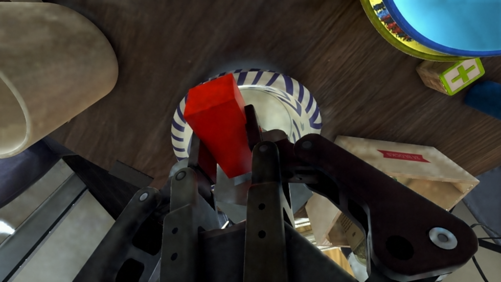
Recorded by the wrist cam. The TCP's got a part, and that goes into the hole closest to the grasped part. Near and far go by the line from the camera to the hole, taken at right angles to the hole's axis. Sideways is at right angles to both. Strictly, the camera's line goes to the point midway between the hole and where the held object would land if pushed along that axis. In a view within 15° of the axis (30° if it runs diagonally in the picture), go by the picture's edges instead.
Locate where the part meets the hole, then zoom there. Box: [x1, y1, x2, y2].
[160, 70, 300, 210]
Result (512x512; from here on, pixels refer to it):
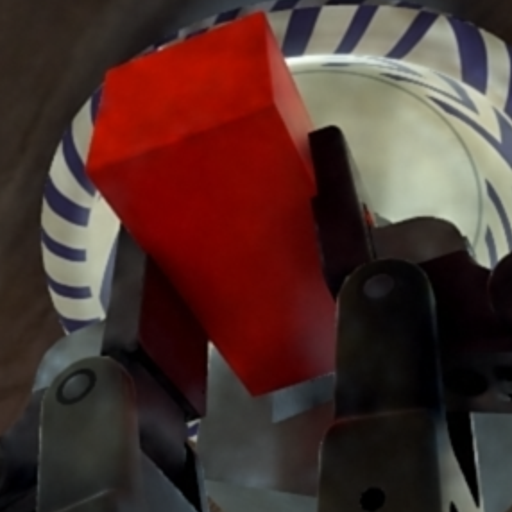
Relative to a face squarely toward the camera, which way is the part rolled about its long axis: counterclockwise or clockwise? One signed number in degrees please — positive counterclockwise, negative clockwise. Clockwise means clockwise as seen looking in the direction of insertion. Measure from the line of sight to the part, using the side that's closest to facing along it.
-17
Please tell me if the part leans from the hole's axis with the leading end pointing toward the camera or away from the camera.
Away
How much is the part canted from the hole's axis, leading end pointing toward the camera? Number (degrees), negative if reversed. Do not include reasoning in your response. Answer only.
-13
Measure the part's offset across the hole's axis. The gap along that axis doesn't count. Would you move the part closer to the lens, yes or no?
No
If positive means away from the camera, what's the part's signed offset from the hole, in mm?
-1.8 mm
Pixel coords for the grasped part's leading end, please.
[314, 322]
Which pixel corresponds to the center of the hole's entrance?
[334, 348]
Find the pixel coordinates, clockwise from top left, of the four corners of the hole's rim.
[275, 331], [390, 280], [405, 369], [270, 424]
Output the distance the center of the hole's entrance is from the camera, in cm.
16.2 cm
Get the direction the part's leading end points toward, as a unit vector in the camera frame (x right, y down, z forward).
[0.33, 0.67, 0.67]
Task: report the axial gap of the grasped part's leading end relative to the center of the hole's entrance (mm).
9.4
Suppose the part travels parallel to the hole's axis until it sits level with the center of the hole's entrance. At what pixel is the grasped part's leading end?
[335, 353]
